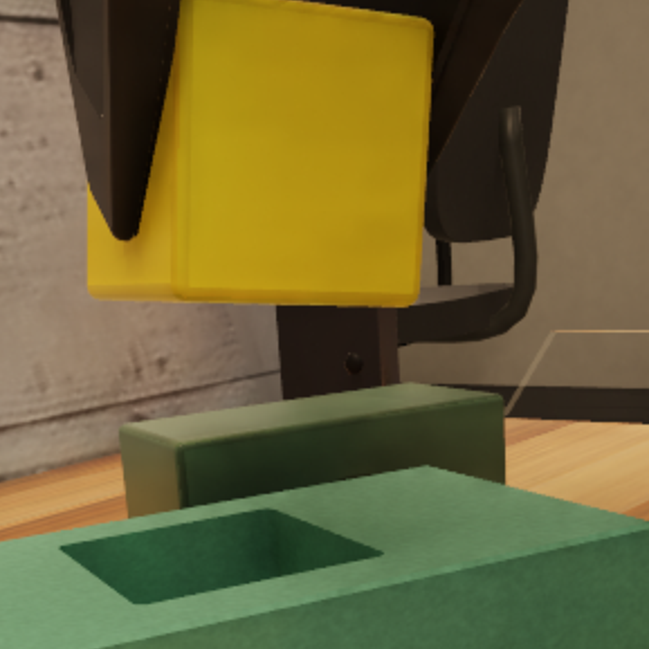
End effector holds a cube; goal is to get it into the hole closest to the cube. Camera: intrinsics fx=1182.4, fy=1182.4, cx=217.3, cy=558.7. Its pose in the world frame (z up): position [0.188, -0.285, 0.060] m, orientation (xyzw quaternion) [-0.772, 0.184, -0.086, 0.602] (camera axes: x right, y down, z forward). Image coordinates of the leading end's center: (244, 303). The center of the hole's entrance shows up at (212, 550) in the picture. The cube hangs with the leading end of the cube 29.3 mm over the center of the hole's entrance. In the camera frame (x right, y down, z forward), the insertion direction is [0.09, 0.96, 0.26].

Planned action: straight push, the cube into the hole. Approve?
Not yet. Tilt the cube's rear end 6 degrees to the left and 3 degrees toward the viewer, pivoting on its leading end. Shift the cube 6.3 mm to the left and 2.7 mm away from the viewer. Then push it straight in.
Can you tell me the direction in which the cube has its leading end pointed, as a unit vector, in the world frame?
[-0.12, -0.01, -0.99]
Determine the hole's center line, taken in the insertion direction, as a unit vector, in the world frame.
[0.00, 0.00, -1.00]
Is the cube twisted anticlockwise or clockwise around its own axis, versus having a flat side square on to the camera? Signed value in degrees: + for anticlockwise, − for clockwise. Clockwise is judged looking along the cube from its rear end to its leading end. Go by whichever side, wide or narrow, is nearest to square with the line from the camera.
25
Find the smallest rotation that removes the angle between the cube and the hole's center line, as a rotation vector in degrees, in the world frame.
[0, -7, 0]
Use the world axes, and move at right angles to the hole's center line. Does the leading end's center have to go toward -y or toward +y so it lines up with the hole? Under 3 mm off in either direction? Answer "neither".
+y
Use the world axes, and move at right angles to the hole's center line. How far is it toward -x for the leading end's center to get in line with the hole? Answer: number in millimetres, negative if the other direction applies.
4.8
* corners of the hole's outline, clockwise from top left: (55, 546), (269, 507), (389, 554), (136, 606)
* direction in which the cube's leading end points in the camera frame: [-0.02, 0.98, 0.21]
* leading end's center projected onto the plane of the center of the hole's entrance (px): (264, 551)
